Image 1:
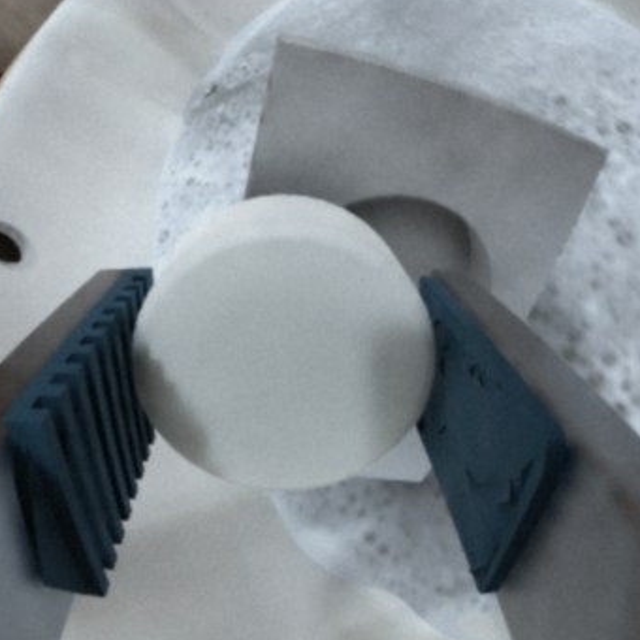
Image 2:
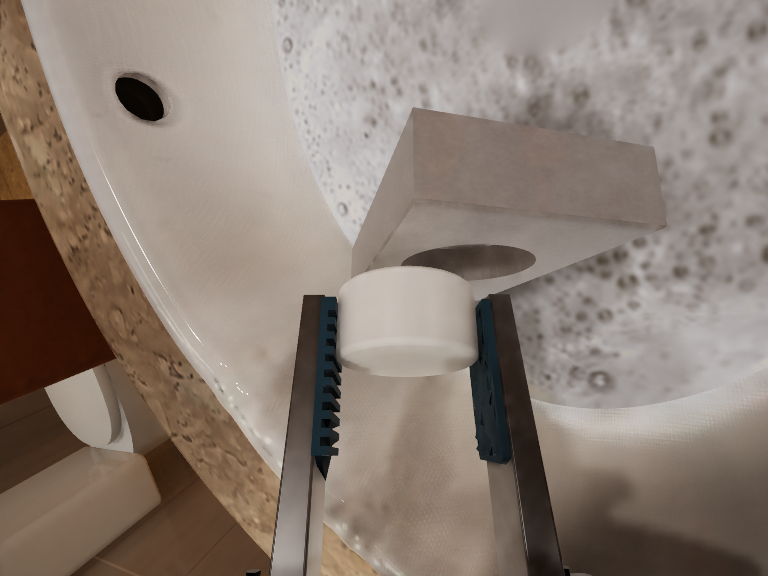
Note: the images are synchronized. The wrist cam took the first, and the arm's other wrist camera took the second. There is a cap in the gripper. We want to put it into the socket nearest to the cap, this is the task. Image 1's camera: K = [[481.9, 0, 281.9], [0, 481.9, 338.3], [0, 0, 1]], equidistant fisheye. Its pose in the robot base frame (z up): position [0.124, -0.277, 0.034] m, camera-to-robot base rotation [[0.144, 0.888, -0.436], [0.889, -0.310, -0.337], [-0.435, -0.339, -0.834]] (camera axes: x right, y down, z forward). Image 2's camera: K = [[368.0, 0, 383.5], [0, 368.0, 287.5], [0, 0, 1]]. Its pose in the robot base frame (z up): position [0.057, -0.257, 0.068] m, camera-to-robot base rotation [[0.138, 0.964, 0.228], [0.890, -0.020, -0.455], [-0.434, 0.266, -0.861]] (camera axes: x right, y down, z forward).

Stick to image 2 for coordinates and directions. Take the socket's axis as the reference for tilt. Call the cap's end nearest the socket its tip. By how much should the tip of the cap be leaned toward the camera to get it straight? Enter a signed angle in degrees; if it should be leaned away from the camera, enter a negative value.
13°

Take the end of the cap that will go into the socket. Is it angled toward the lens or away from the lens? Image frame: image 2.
Away from the lens

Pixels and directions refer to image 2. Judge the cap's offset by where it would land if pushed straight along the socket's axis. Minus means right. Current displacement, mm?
19.0 mm

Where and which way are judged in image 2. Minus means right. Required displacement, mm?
-19.0 mm

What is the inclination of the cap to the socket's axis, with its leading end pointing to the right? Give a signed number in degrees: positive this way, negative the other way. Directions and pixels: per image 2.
-2

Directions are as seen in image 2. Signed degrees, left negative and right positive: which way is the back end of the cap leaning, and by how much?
+2°

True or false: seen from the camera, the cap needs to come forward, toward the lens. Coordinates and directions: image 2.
False
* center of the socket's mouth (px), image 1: [388, 297]
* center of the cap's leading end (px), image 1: [284, 317]
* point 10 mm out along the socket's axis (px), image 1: [397, 329]
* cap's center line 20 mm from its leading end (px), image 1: [283, 378]
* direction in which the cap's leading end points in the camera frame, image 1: [0.00, -0.43, 0.90]
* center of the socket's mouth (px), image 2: [465, 265]
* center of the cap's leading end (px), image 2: [405, 296]
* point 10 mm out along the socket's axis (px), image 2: [467, 296]
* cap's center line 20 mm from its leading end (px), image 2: [406, 360]
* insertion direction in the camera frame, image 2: [0.01, -0.98, 0.22]
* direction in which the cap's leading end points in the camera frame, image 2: [0.01, -0.90, 0.43]
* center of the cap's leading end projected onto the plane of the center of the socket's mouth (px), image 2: [405, 262]
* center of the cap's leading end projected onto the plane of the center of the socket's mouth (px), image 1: [284, 283]

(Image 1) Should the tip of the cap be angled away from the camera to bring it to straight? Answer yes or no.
no

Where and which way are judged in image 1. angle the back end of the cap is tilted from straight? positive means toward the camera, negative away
+12°

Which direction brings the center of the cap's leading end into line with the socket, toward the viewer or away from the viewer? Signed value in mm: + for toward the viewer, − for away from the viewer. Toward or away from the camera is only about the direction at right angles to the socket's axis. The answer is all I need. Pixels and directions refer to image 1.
-6.9

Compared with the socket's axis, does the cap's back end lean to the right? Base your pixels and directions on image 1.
yes

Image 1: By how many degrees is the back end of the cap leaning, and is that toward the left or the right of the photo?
3°, toward the right.
